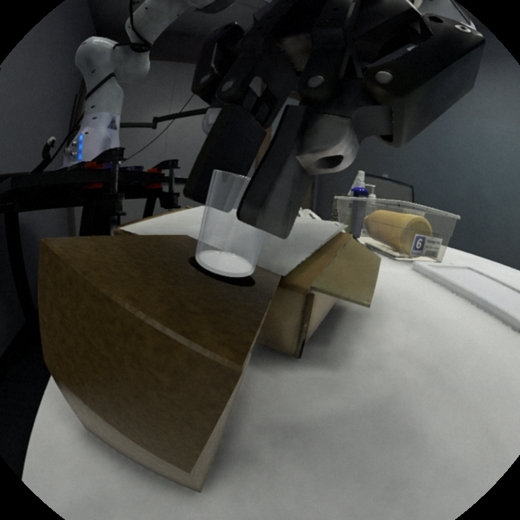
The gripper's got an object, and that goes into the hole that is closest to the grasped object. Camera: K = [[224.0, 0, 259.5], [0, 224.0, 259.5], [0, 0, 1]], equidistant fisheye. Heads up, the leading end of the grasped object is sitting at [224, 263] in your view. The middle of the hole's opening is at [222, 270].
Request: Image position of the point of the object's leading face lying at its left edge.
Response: [195, 256]
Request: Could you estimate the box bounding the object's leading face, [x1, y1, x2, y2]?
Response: [194, 252, 254, 278]
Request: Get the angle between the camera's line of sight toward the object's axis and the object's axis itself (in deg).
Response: 69 deg
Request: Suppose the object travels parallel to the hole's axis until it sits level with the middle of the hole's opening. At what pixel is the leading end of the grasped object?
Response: [222, 270]
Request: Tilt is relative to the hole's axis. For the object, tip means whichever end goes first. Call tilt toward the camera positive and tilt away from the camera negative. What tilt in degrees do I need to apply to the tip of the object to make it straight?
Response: +8°
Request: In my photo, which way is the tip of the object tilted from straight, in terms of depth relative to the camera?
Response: Away from the camera
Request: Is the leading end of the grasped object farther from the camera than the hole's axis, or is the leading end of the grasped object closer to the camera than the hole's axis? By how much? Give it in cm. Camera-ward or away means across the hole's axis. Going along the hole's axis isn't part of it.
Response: 0.0 cm
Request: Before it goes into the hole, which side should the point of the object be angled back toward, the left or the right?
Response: It should be angled back toward the left.
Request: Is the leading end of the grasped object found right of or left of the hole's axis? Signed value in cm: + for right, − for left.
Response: 0.0
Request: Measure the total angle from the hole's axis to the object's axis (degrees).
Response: 10 deg
